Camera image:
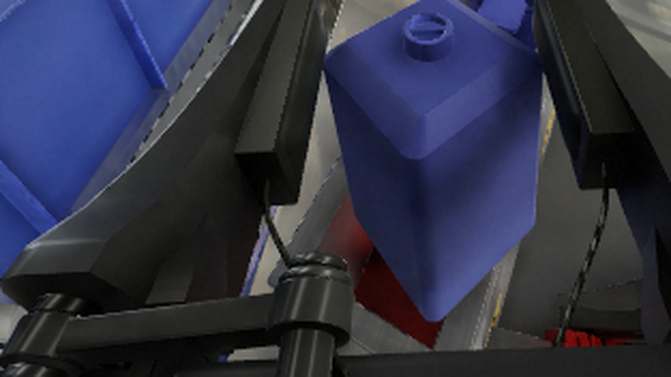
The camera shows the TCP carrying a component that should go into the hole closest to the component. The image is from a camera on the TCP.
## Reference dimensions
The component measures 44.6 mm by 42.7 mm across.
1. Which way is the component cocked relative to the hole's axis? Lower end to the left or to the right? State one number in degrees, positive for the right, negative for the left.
-3
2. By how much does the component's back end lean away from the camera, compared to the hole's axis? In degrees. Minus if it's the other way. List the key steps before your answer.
Lower end at x=442, y=215
50 mm back along its center line: x=433, y=106
If it were straight, that would be at x=434, y=143
The difference has a component of 39.2 px further from the camera
At about 3.62 px/mm, that's 39.2 / 3.62 = 10.8 mm
Its back end leans asin(10.8 / 50) = 12° that way, so its lower end points nearer to the camera
Answer: 12
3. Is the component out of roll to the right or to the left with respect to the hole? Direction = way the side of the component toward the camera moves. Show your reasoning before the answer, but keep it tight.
Across its lower end, its midline runs from x=386, y=263 to x=490, y=173
Matched to the hole, that would run from x=410, y=286 to x=467, y=158
So it's rolled about 25° to the left
Answer: left
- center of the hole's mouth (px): x=400, y=228
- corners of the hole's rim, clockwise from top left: x=377, y=137, x=488, y=190, x=432, y=351, x=305, y=270
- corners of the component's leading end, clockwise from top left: x=349, y=209, x=450, y=134, x=539, y=221, x=431, y=330
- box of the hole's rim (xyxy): [305, 137, 488, 351]
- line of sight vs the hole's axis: 18°
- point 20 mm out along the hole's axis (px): x=394, y=206
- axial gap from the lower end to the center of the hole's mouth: 9.6 mm
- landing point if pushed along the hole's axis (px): x=443, y=225
